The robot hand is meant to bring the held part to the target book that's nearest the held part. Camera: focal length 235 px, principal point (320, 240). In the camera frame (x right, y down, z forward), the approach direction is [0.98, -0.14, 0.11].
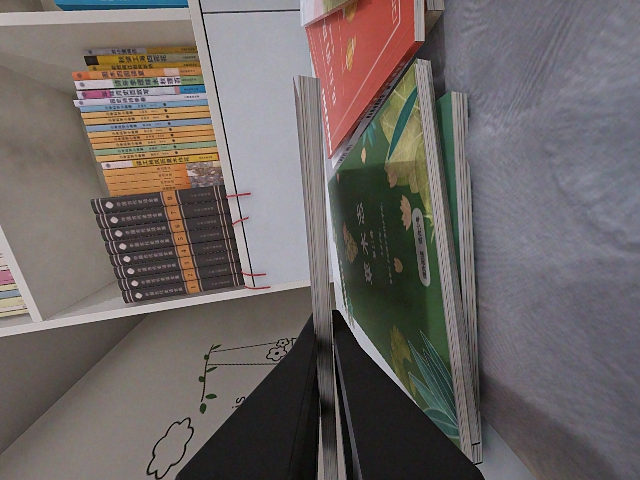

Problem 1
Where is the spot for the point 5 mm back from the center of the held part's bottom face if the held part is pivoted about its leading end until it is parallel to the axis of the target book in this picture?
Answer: (322, 256)

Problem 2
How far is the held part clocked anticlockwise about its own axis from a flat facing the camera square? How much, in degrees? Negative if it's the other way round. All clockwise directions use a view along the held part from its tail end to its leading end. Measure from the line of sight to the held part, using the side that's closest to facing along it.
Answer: -14

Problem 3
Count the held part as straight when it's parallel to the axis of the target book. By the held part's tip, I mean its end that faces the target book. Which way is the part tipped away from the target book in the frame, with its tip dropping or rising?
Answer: dropping

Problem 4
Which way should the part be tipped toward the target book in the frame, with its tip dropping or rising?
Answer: rising

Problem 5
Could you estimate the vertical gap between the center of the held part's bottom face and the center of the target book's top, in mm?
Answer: 30

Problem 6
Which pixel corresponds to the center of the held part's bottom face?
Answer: (328, 255)

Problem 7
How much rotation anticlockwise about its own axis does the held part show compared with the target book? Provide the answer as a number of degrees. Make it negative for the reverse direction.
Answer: -8

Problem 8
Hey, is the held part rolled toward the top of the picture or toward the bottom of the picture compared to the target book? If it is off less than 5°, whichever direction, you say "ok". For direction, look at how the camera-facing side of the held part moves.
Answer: down

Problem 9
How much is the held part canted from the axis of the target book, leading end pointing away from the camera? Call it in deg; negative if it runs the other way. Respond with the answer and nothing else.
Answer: -8

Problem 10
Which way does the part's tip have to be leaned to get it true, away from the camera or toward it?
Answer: Away

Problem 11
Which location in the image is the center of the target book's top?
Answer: (359, 251)

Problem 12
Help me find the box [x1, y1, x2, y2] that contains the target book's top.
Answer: [327, 60, 462, 468]

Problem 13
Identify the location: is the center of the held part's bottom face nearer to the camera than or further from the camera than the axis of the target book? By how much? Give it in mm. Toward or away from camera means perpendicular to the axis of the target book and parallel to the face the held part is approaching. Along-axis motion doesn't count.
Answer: Can't tell exactly from this view: somewhere between 15 mm nearer and 1 mm nearer. I'd look again from closer, or from another side.

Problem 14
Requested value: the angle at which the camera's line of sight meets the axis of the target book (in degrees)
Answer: 74

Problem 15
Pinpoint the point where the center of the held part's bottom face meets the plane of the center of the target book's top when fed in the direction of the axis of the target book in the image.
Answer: (362, 250)

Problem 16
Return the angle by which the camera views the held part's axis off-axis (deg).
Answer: 90

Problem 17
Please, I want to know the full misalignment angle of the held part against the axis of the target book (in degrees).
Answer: 10
